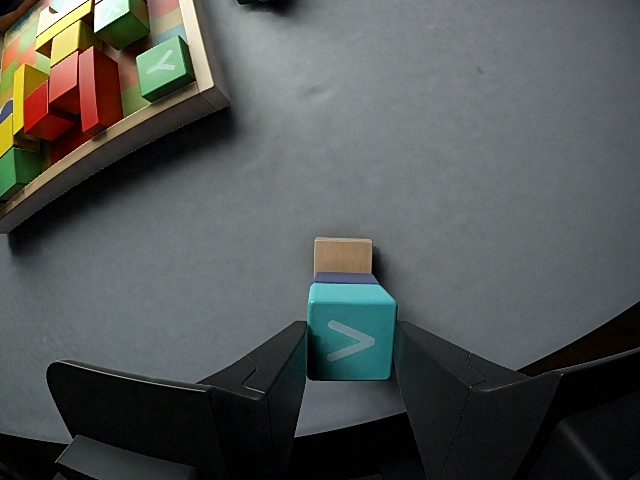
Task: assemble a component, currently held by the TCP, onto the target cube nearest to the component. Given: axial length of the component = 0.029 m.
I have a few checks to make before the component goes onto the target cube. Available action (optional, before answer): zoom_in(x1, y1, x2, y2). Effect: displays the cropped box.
zoom_in(270, 250, 410, 390)
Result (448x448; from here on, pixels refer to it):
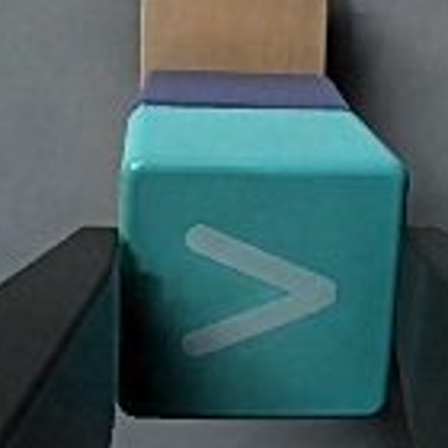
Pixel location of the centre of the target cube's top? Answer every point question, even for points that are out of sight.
[239, 213]
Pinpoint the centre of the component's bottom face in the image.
[240, 217]
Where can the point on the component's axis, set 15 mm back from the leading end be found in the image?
[250, 254]
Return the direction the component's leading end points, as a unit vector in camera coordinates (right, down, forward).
[0.00, -0.05, 1.00]
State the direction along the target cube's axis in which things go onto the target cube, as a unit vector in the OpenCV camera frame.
[0.05, -0.05, 1.00]
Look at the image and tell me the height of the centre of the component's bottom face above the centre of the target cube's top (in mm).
3.0
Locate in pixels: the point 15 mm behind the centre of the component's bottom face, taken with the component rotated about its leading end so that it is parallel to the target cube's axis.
[243, 255]
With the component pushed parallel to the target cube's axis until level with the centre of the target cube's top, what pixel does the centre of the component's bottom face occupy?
[239, 211]
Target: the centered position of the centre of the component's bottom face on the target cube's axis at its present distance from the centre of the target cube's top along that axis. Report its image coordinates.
[239, 220]
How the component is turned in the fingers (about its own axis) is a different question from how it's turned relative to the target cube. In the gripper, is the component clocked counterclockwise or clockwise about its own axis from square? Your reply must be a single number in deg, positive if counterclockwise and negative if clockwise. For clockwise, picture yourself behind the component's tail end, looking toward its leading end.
-1
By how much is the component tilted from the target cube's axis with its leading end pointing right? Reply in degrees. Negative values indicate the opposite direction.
-3
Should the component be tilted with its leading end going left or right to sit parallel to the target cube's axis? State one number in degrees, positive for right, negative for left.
3
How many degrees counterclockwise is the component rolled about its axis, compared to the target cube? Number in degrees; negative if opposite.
0
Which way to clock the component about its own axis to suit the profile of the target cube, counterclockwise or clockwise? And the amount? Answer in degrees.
0 degrees
